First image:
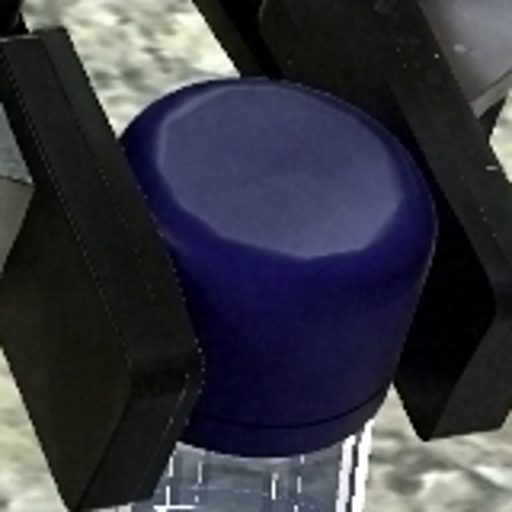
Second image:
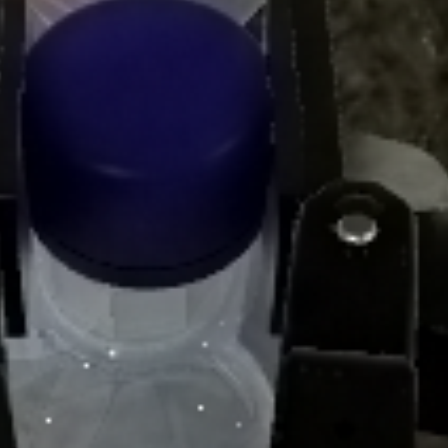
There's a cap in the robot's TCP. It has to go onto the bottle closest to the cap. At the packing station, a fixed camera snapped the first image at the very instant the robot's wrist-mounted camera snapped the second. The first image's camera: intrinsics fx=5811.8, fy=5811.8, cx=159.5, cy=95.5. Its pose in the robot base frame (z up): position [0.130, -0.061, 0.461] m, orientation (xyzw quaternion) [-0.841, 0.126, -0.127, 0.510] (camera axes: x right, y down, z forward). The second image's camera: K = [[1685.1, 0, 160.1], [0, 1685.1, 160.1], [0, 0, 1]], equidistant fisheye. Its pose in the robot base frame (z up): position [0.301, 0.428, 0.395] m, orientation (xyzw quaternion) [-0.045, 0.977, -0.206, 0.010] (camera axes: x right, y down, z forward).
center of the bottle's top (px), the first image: (244, 403)
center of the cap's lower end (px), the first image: (230, 342)
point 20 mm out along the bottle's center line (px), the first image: (265, 204)
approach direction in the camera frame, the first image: [-0.09, 0.89, 0.45]
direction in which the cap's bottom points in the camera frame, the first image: [-0.21, 0.74, 0.64]
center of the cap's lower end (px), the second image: (148, 190)
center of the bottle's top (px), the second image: (133, 206)
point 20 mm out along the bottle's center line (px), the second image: (130, 138)
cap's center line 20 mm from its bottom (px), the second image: (144, 75)
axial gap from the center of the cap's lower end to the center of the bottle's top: 6.2 mm
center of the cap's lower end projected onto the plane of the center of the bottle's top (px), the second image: (148, 210)
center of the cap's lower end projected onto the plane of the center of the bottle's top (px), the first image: (224, 403)

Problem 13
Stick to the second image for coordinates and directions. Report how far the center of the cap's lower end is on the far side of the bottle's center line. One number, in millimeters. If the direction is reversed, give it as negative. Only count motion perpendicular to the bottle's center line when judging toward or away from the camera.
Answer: -0.5

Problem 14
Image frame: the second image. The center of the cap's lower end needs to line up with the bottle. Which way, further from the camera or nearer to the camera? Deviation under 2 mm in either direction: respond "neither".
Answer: neither

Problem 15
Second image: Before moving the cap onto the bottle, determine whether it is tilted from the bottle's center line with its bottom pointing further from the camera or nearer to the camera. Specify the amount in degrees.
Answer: nearer, 16 degrees

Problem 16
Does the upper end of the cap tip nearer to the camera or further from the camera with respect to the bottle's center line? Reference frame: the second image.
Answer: further

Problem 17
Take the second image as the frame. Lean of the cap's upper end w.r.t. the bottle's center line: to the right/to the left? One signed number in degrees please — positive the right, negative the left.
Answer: 0

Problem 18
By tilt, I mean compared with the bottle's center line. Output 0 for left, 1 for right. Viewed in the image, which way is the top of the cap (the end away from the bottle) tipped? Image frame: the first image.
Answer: 1

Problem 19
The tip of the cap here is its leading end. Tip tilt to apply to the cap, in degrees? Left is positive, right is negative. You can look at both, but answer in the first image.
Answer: -8°
